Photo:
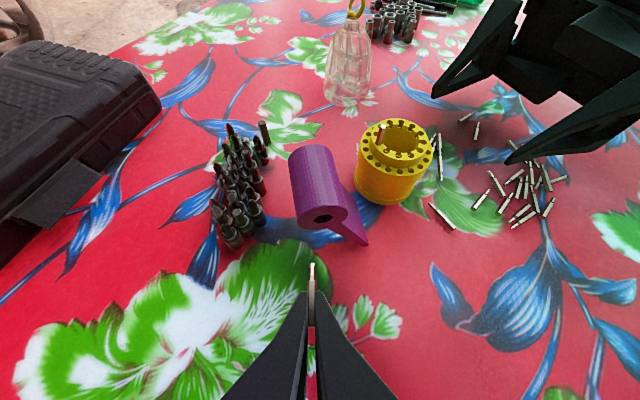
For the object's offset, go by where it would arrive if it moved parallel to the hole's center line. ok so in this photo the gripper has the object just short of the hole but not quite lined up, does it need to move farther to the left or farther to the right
farther to the right

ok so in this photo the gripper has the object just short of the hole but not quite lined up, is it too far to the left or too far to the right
too far to the left

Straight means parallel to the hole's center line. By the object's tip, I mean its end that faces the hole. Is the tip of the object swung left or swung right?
It's swung right.

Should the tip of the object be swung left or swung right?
It should be swung left.

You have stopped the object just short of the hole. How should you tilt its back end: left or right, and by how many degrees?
Right, 10°
